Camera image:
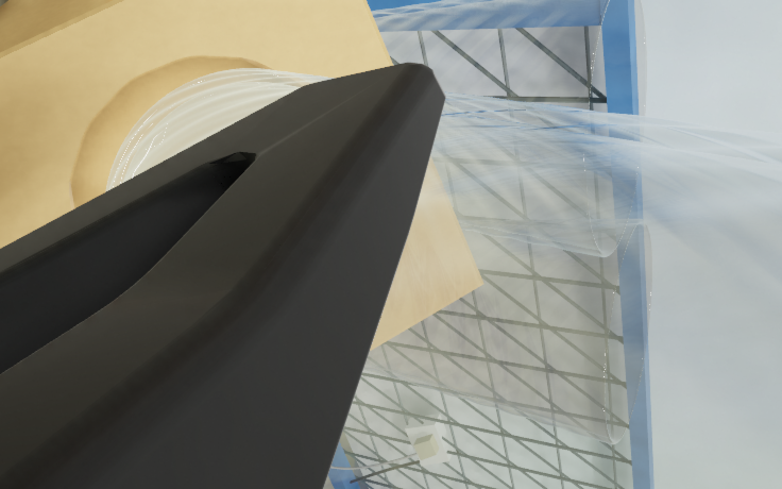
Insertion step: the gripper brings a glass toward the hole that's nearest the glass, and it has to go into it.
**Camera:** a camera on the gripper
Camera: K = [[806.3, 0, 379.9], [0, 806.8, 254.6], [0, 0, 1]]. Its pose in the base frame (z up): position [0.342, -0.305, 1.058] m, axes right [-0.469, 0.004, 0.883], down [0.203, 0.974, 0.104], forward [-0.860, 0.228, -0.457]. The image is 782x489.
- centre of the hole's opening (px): (219, 199)
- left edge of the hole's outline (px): (69, 209)
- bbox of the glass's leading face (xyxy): [103, 68, 374, 334]
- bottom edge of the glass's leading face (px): (251, 332)
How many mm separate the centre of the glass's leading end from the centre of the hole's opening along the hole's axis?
Hard to tell when looking along the axis: about 10 to 30 mm. A look from the side would settle it.
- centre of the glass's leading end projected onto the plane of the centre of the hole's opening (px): (232, 191)
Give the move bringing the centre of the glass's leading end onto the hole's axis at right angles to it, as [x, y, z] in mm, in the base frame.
[2.3, 1.7, -2.2]
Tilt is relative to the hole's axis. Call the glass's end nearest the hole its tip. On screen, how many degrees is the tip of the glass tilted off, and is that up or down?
5°, up
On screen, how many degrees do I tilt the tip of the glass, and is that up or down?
5°, down
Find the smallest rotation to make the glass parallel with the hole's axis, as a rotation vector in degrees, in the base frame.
[3, 4, -3]
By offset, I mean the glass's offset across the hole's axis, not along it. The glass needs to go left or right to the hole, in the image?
Left
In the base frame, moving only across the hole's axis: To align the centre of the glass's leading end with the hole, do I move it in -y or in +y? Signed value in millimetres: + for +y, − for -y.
2
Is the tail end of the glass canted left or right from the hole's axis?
right
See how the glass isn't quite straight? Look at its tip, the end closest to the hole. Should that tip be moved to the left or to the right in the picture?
Right
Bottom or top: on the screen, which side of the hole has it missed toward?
top
